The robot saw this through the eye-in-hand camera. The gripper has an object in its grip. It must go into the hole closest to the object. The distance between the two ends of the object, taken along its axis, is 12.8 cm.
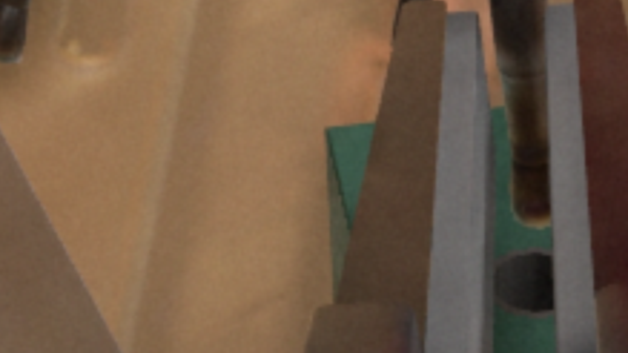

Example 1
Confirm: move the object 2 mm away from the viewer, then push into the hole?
Not yet. That move goes the wrong way. Swing the object's back end 6° to the right, pivoting on its leading end. Move the object 2 mm toward the viewer. Then push it straight in.
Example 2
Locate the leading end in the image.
(540, 209)
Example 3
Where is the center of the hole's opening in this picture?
(536, 281)
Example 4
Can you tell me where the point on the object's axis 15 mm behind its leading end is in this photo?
(528, 94)
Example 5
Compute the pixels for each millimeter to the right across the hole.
9.3
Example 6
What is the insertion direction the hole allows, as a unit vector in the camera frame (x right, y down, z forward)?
[-0.03, 0.84, 0.54]
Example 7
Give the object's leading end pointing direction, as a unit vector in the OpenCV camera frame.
[0.08, 0.83, 0.55]
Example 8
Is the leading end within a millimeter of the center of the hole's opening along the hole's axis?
No
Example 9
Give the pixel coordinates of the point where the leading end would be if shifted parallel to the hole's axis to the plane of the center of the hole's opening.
(537, 272)
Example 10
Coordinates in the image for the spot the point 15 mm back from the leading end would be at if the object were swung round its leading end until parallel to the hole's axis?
(545, 92)
